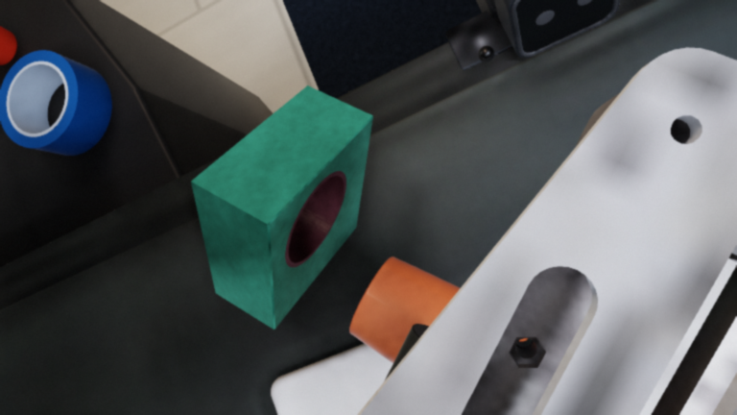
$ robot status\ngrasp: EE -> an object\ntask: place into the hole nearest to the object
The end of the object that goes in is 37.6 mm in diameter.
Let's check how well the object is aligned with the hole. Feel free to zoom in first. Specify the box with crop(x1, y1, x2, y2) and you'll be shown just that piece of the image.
crop(210, 130, 460, 380)
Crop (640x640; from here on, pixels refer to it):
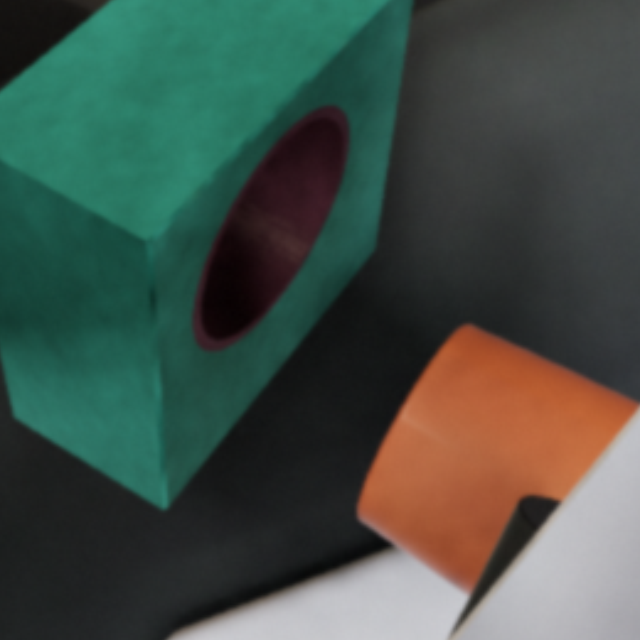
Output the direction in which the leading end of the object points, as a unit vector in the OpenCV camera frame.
[-0.86, -0.45, 0.24]
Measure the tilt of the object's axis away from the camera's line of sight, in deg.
81.1
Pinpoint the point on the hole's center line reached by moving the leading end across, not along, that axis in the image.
[456, 326]
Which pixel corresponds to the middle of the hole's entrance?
[275, 229]
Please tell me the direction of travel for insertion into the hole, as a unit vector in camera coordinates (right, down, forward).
[-0.86, -0.44, 0.25]
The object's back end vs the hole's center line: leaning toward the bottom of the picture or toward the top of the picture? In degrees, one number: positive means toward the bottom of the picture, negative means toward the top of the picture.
0.5
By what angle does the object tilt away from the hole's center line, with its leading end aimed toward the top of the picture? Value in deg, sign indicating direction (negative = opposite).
0.5
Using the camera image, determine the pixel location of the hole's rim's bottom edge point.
[213, 340]
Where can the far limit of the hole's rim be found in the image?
[307, 251]
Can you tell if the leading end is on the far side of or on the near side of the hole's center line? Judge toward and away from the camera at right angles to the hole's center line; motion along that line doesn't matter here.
far side
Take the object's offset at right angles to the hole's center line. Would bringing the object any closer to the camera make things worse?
No
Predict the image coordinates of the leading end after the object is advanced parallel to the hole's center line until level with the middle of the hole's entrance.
[240, 321]
